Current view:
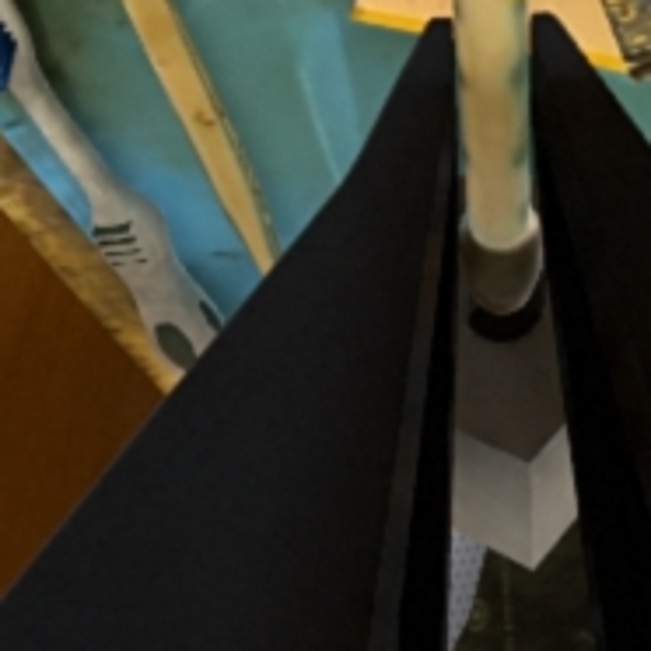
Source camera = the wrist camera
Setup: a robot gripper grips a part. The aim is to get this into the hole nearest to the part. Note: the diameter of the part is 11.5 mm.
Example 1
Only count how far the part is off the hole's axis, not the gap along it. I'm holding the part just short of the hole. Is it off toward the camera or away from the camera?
It's off toward the camera.
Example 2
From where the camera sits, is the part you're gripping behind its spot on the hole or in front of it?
In front
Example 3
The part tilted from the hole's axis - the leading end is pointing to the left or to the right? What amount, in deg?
Left, 0.3 degrees
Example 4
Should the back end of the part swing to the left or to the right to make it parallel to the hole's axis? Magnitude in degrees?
Left, 0.3 degrees
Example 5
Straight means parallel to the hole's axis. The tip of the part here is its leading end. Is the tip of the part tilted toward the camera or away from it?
toward
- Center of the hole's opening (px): (501, 289)
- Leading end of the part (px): (501, 279)
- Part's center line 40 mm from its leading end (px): (492, 77)
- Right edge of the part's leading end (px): (536, 276)
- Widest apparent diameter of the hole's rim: 102 px
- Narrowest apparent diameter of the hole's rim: 90 px
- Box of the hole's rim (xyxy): [456, 241, 547, 342]
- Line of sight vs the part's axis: 29.6 degrees
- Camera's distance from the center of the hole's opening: 16.6 cm
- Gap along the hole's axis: 2.56 cm
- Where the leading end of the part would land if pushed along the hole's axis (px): (506, 364)
